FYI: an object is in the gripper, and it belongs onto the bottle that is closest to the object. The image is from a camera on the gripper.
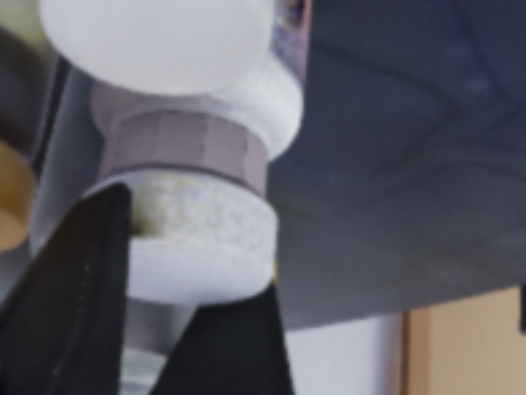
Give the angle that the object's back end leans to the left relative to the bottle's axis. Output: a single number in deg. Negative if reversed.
-0.7

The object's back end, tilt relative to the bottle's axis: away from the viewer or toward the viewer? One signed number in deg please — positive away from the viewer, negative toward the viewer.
-0.7

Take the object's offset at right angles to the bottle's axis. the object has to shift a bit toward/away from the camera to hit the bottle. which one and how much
toward, 2 mm
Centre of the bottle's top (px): [181, 200]
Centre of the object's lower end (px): [180, 209]
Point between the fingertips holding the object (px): [181, 235]
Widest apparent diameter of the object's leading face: 192 px
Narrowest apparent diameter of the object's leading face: 76 px
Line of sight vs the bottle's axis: 67.0°
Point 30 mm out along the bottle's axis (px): [160, 356]
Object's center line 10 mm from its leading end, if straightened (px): [174, 259]
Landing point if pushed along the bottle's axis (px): [181, 204]
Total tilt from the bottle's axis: 1.0°
